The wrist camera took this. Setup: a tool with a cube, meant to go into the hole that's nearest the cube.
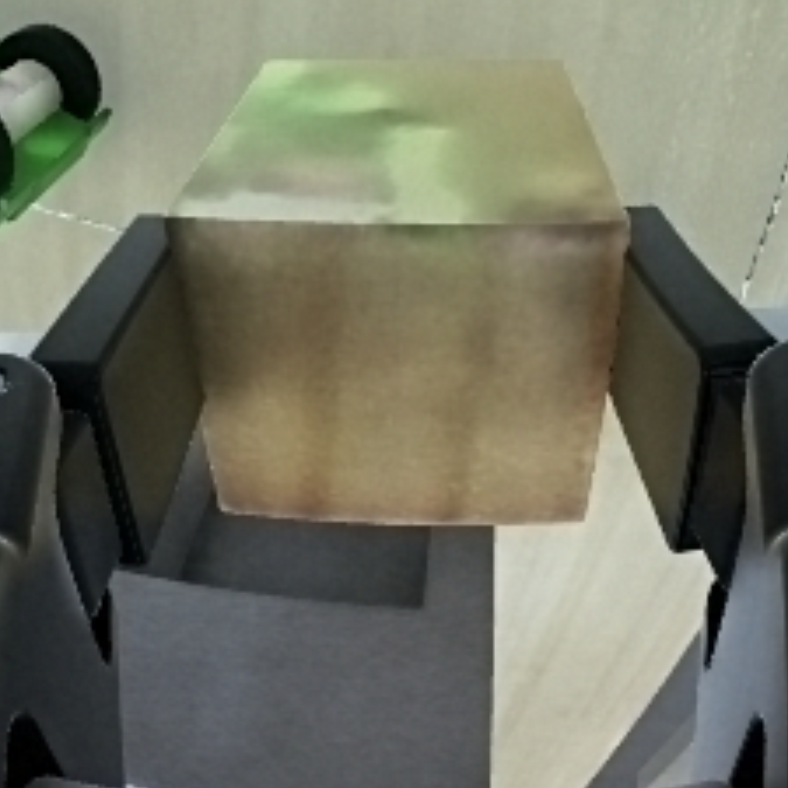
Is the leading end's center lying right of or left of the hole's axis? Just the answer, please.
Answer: Right
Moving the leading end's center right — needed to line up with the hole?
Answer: No
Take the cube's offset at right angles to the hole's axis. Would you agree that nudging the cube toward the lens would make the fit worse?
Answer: Yes
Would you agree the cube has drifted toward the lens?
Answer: Yes
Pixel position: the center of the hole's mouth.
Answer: (293, 477)
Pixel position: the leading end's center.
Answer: (410, 399)
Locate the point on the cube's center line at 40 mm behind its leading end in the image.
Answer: (406, 166)
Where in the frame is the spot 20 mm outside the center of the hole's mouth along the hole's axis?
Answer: (283, 394)
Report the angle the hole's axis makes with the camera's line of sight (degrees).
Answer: 44°
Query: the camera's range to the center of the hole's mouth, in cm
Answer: 15.0 cm
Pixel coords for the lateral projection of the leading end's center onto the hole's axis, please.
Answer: (281, 377)
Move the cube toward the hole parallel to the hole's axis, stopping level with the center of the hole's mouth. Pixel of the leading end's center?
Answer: (411, 499)
